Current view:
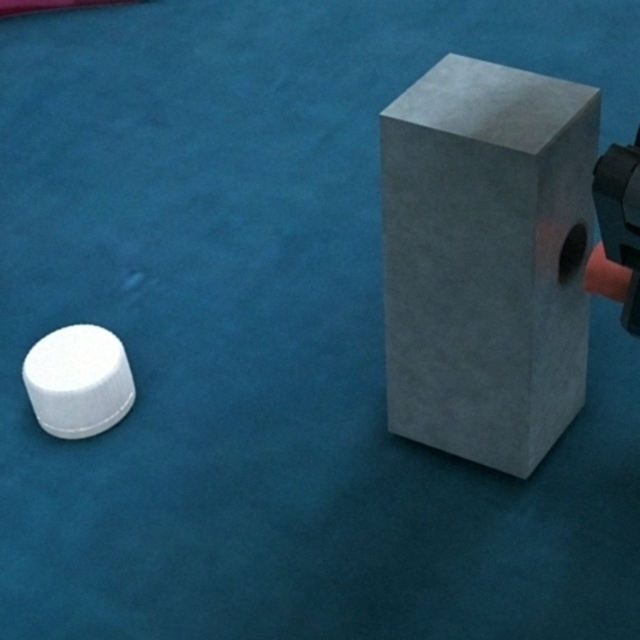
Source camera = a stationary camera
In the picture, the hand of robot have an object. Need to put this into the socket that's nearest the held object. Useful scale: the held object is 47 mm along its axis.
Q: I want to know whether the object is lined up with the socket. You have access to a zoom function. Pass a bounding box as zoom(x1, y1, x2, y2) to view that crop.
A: zoom(500, 200, 640, 340)
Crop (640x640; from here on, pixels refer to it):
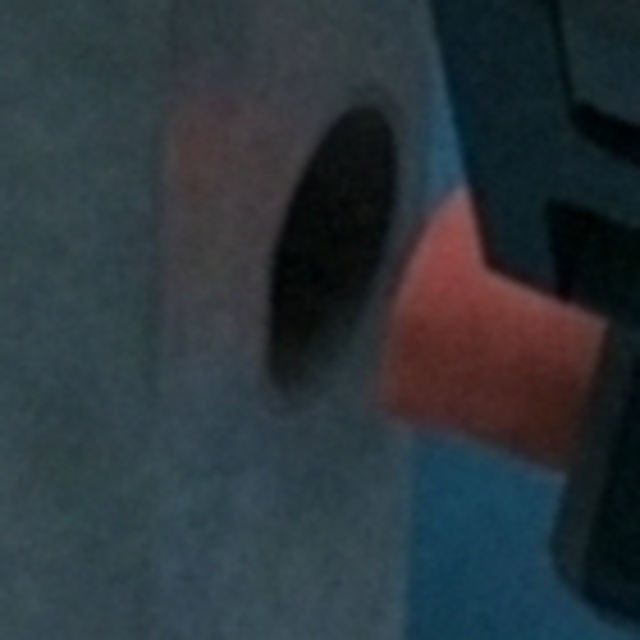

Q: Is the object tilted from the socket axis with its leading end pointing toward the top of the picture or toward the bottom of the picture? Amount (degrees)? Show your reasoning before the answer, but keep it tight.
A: Leading end at [437, 302]
10 mm back along its center line: [587, 355]
If it were straight, that would be at [589, 346]
The difference has a component of 9.0 px toward the bottom of the picture
At about 16.63 px/mm, that's 9.0 / 16.63 = 0.5 mm
Its rear end leans asin(0.5 / 10) = 3° that way, so its leading end points toward the top of the picture
=> 3° up

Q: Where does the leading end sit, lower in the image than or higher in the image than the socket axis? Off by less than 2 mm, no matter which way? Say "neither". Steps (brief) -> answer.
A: Leading end at [437, 302], socket at [331, 246]
Gap along the axis ≈ 7.0 mm
Pushed straight in, it lands at [331, 272]
Its miss has a component of 24.9 px toward the bottom of the picture
Scale that way ≈ 16.4 px/mm
Offset = 24.9 / 16.4 = 1.5 mm
=> neither

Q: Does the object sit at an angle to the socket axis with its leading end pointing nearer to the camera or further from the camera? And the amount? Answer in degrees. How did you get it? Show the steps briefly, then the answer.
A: If it were straight, the object would be seen about 71° from end-on
It's seen about 72° from end-on
Its rear end leans 72 - 71 = 1° further from the camera, so its leading end points nearer to the camera
=> 1° nearer

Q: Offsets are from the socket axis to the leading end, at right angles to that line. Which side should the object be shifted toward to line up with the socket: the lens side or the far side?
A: the lens side

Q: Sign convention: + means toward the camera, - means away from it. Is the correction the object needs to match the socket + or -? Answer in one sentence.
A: The correction is +.

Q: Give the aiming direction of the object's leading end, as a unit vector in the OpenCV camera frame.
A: [-0.84, -0.33, 0.43]

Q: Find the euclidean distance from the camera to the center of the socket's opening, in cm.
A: 50.0 cm
